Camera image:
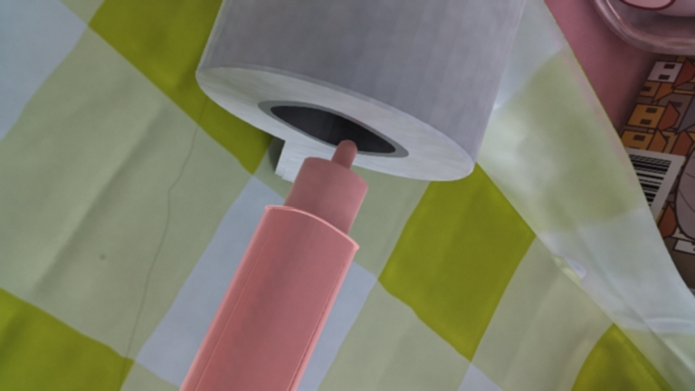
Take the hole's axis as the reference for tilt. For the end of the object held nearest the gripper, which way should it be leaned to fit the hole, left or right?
right
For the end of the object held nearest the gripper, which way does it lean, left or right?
left
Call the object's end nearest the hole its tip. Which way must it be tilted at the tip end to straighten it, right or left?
left
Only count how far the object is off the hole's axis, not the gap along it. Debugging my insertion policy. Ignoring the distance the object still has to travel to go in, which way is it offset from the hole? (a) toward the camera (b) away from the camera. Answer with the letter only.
a
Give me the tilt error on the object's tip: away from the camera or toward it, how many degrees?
Away from the camera, 8.0°
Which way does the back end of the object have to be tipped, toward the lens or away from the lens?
Away from the lens
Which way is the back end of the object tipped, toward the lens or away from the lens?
Toward the lens
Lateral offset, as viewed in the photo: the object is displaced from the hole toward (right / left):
Right
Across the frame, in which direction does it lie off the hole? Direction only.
right
